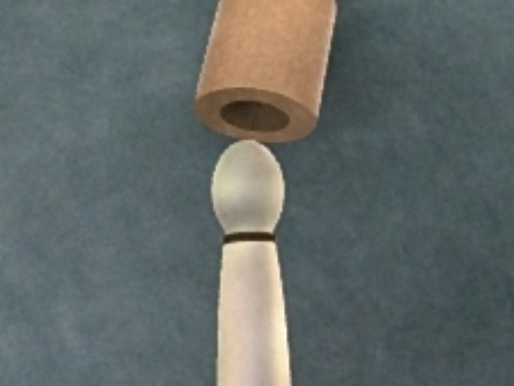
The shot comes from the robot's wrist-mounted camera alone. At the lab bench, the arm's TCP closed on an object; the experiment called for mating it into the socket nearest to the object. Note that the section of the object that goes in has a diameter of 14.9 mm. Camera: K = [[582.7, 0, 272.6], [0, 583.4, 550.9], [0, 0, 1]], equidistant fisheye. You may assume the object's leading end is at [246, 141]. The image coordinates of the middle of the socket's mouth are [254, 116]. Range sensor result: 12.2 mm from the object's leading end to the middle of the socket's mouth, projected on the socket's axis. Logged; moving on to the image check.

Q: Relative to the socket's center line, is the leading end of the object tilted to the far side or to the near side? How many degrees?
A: Near side, 9 deg
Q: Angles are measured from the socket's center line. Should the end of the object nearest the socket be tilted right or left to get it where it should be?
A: right
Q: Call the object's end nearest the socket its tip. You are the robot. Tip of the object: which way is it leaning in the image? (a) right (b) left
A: b
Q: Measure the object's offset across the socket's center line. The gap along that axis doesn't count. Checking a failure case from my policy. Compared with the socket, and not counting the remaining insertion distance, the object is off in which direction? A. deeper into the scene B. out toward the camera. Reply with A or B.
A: B
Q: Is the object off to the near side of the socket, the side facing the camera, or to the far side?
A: near
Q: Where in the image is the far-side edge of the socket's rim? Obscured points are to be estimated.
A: [251, 131]
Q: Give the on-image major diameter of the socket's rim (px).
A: 71 px
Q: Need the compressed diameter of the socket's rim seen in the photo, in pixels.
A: 30 px
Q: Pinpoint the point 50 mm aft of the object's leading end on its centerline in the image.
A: [253, 365]
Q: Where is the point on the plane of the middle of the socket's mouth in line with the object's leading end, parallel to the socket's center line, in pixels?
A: [255, 95]
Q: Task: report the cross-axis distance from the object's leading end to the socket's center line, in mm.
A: 11 mm
